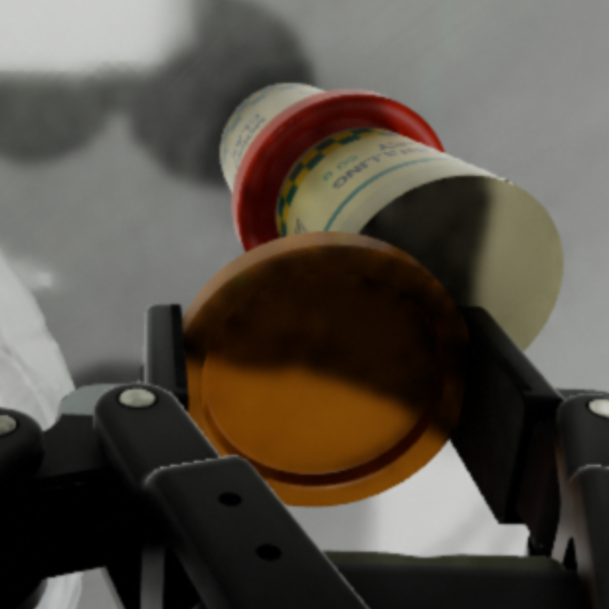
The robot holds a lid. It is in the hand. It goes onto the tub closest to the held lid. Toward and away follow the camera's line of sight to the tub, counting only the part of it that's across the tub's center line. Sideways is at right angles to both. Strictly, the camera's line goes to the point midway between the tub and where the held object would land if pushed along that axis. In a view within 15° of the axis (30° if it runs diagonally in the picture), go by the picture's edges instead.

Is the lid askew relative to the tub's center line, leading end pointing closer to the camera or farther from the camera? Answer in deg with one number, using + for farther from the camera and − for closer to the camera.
+4.9
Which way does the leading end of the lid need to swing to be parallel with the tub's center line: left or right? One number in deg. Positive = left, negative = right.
+5.4
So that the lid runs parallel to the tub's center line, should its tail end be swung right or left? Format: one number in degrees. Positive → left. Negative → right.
-5.4
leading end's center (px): (315, 367)
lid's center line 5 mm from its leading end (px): (320, 380)
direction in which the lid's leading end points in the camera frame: [0.04, -0.41, 0.91]
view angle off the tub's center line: 34.2°
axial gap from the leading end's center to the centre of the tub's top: 6.5 mm
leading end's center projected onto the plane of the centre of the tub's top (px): (304, 350)
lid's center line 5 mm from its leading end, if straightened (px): (323, 380)
